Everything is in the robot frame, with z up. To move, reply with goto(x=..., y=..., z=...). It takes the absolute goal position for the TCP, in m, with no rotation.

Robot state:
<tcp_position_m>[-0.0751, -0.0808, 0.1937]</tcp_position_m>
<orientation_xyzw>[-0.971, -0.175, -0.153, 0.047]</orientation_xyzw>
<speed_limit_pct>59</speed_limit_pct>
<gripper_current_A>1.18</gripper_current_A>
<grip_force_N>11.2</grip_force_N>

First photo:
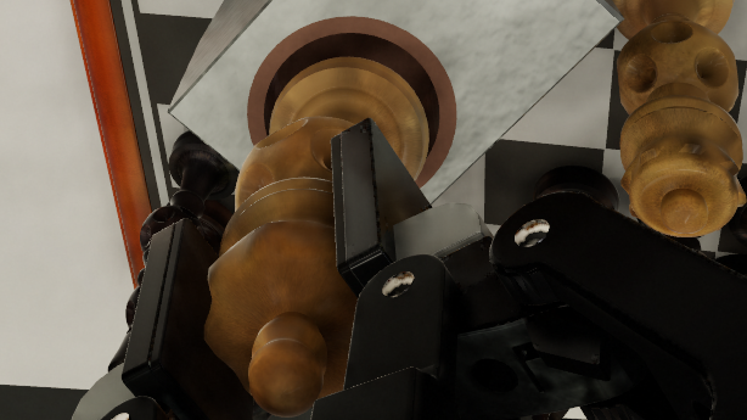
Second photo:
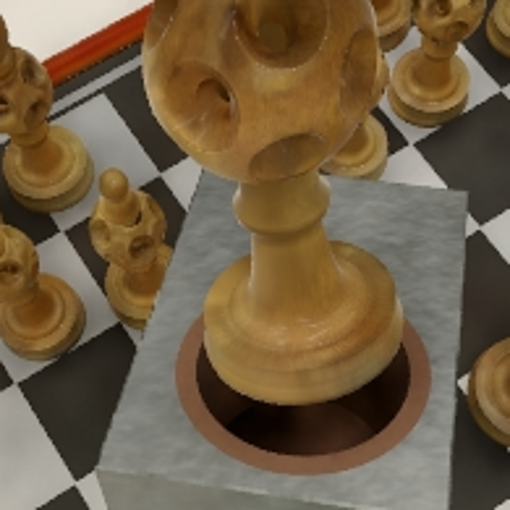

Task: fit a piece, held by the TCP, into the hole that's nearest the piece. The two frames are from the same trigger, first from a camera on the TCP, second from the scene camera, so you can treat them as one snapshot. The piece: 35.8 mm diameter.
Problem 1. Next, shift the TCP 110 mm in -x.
goto(x=-0.1851, y=-0.0808, z=0.1937)
